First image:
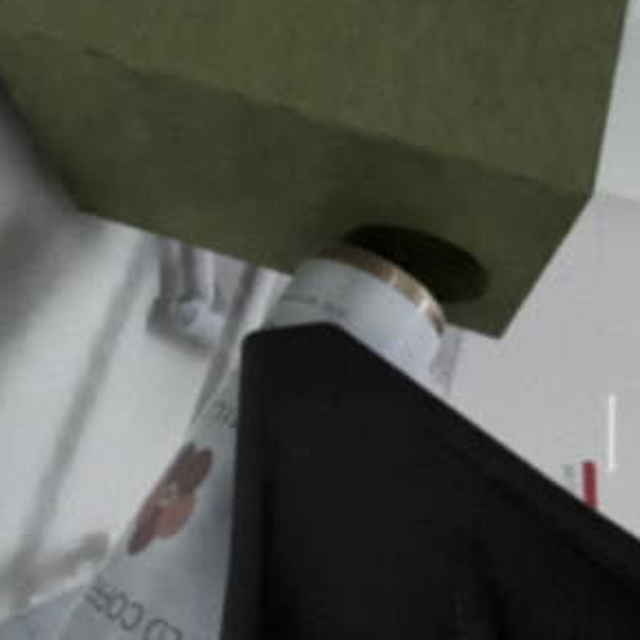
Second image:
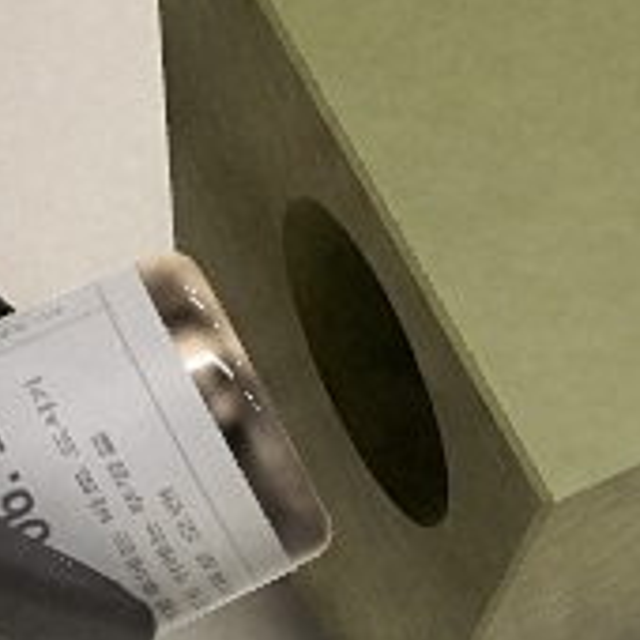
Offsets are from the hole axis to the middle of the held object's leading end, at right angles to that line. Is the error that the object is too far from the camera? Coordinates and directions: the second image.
Yes
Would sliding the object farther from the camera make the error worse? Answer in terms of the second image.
Yes
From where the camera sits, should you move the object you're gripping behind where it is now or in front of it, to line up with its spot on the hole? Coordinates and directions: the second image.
In front
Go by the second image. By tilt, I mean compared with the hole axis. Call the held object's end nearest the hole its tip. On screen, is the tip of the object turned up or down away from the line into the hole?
up
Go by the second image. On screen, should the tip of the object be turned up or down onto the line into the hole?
down
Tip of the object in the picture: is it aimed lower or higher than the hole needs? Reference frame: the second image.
higher
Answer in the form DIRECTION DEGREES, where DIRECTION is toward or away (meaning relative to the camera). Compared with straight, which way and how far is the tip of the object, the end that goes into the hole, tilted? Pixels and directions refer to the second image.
toward 11
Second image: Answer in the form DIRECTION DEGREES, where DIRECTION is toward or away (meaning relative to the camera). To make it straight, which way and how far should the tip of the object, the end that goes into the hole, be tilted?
away 11
